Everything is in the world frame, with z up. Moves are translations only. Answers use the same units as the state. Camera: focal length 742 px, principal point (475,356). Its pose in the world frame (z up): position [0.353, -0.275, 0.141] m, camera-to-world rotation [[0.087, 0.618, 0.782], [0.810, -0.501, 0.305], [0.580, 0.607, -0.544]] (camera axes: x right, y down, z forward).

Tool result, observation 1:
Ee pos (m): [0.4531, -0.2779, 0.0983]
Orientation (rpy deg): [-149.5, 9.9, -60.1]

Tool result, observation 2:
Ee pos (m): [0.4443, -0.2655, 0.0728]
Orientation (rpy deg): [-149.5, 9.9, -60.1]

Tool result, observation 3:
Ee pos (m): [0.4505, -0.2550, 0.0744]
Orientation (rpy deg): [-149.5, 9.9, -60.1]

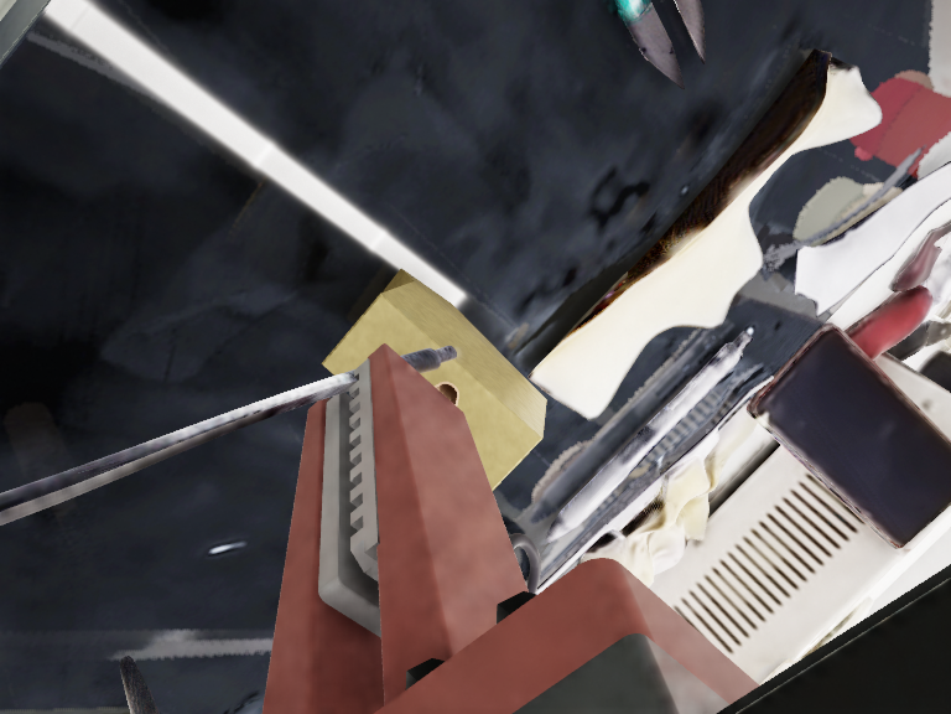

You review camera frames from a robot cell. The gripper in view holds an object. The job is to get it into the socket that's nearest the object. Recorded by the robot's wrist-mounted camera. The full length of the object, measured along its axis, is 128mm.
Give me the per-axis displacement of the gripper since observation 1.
[-0.0026, 0.0229, -0.0239]
